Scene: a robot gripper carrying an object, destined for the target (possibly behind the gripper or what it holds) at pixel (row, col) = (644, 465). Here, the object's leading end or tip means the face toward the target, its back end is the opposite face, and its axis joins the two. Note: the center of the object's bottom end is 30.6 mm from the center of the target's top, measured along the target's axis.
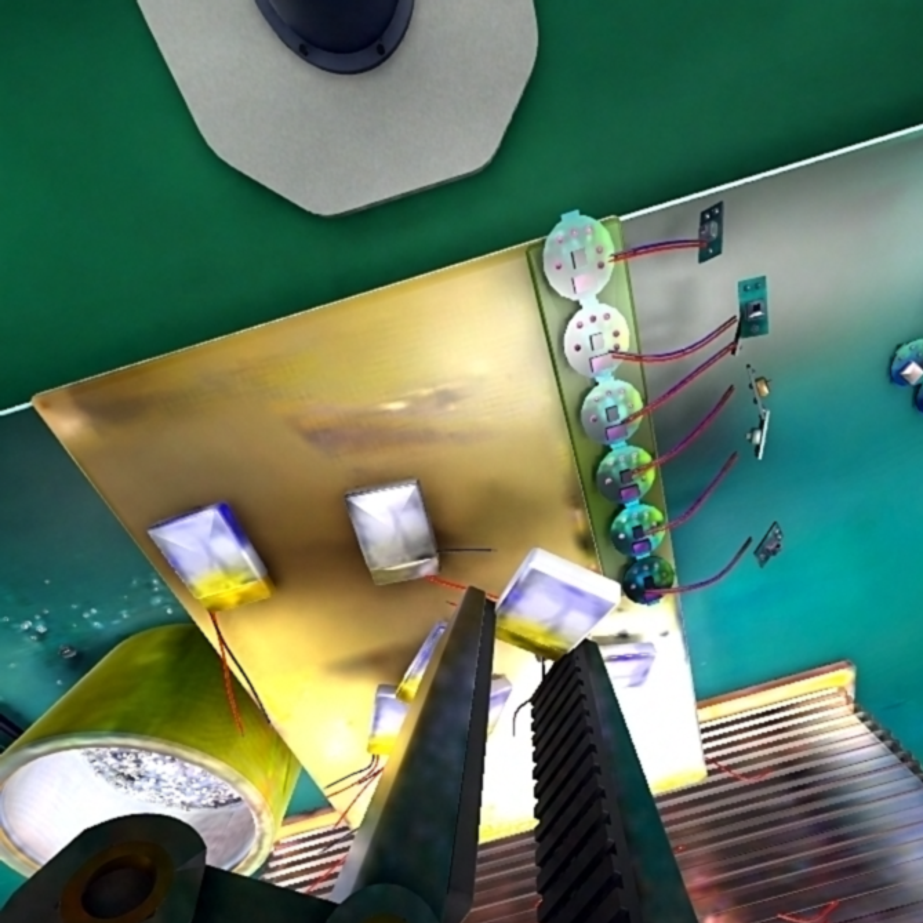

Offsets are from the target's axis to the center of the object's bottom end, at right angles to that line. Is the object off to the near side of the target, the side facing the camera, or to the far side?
near

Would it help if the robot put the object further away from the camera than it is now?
Yes

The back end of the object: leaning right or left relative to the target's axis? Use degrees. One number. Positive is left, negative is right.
16.7

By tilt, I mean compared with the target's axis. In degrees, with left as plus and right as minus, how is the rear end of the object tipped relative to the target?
+16.7°

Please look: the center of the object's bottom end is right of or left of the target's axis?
Right

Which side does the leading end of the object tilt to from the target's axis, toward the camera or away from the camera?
Toward

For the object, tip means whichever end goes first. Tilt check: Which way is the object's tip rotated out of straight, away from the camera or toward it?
The tip is rotated 17.2° toward the camera.

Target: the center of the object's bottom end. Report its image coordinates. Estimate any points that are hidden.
[545, 664]

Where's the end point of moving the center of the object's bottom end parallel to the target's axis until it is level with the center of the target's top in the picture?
[531, 599]

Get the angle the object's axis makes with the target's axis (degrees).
23.8°
